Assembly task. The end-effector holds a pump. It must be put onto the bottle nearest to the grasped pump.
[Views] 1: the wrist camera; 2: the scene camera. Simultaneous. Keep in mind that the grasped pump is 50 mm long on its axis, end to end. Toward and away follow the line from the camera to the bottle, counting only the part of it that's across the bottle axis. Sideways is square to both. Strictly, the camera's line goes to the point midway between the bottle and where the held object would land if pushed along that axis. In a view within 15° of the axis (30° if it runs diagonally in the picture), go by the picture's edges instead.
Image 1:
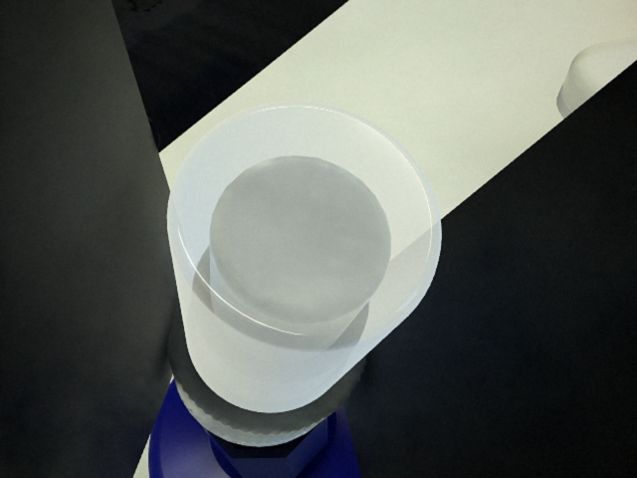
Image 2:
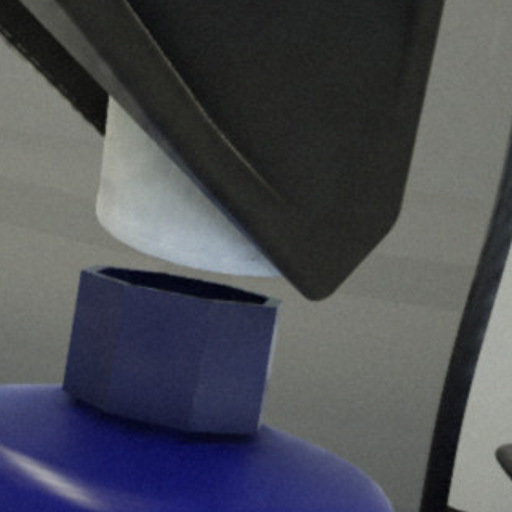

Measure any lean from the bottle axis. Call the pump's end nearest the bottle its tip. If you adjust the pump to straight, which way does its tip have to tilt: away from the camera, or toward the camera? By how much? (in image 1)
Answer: Toward the camera, 16 degrees
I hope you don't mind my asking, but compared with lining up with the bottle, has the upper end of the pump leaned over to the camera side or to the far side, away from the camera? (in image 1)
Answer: Camera side
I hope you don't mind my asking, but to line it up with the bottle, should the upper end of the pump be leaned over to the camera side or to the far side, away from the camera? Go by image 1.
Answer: Far side
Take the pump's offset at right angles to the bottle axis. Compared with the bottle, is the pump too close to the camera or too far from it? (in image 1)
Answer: Too far
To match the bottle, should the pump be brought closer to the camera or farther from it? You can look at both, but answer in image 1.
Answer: Closer
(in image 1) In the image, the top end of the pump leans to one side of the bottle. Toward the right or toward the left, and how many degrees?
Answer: Toward the right, 8°
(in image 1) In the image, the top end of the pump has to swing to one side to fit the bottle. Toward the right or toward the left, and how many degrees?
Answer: Toward the left, 8°
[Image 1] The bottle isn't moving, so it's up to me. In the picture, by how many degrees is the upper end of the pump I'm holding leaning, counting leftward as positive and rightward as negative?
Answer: -8°
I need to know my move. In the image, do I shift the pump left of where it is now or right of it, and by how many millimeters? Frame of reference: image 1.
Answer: Left of it, 1.9 mm
